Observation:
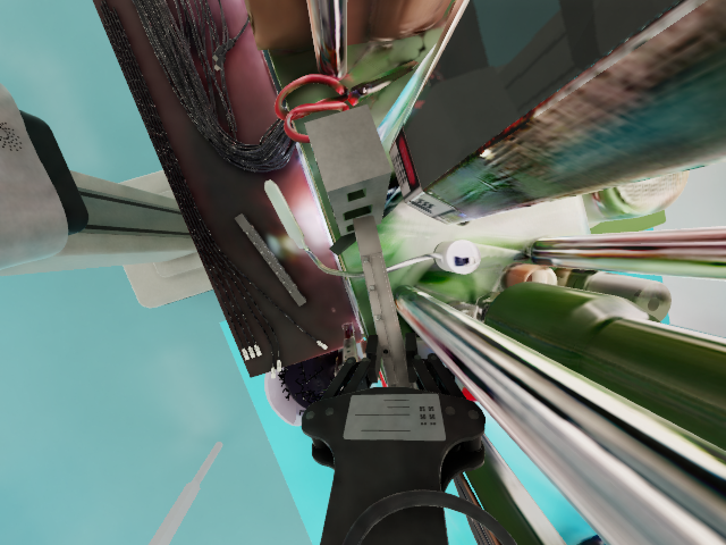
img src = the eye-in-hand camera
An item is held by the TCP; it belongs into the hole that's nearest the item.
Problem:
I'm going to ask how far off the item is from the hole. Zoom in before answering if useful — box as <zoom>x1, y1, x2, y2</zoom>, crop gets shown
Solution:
<zoom>280, 140, 410, 270</zoom>
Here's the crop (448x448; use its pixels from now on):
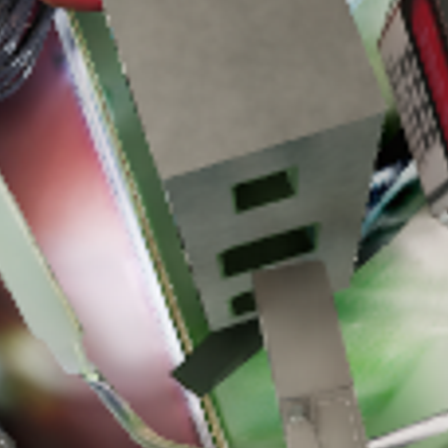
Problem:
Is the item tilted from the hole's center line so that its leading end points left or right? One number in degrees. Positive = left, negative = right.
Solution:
-6
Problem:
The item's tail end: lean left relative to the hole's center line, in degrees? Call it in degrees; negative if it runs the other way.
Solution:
6
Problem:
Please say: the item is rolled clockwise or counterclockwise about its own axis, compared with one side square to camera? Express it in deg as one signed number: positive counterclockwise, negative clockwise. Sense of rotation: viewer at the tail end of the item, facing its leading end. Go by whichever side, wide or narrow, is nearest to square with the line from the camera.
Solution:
-5
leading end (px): (287, 274)
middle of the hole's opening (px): (269, 251)
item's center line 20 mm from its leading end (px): (304, 349)
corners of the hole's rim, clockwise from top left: (220, 251), (316, 221), (313, 250), (225, 278)
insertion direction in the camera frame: [-0.31, -0.94, 0.13]
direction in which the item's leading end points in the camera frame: [-0.20, -0.96, 0.21]
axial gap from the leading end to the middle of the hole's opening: 7 mm
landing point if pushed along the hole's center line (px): (278, 247)
